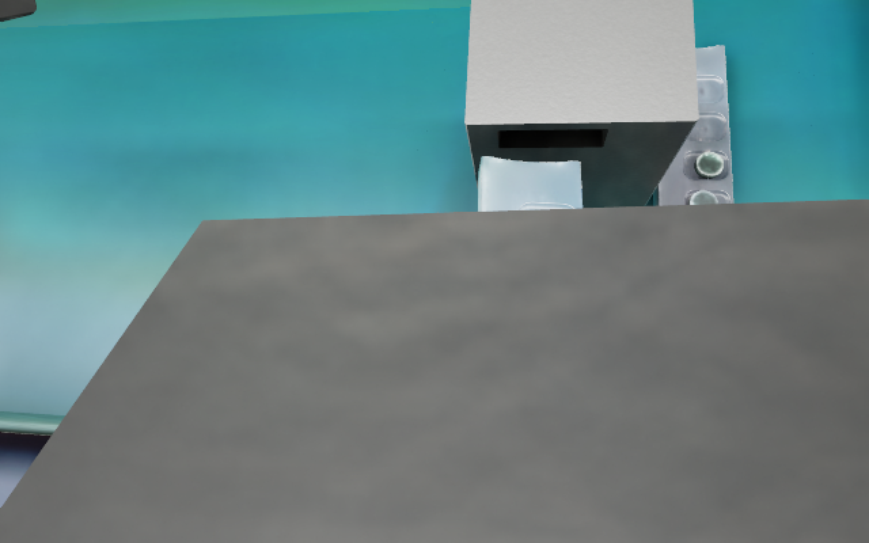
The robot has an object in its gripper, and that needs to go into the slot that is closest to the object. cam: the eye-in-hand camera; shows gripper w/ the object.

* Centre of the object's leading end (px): [528, 165]
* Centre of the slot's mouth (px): [551, 139]
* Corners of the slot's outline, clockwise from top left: [497, 130], [608, 129], [603, 147], [498, 148]
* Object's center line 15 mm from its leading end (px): [529, 204]
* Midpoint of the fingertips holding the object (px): [536, 529]
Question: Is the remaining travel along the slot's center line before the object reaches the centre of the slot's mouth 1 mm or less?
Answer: No
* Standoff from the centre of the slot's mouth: 11.1 mm
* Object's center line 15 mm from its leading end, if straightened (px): [527, 206]
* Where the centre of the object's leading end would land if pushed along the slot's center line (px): [529, 136]
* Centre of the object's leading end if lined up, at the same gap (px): [550, 168]
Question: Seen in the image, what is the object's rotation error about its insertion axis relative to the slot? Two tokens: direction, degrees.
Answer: clockwise 10
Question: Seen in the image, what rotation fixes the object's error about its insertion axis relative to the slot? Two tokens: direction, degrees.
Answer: anticlockwise 10
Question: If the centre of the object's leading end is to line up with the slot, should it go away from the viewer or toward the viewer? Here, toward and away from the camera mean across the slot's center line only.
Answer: Away
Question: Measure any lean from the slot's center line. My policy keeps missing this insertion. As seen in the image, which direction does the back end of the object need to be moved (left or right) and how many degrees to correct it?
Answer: Left, 2 degrees
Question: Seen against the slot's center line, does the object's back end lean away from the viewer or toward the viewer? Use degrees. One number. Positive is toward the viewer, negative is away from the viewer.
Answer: 8
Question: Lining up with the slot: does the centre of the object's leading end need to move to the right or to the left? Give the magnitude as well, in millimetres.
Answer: Right, 7.6 mm
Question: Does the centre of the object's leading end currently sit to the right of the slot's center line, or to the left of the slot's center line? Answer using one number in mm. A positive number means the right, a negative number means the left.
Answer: -7.6
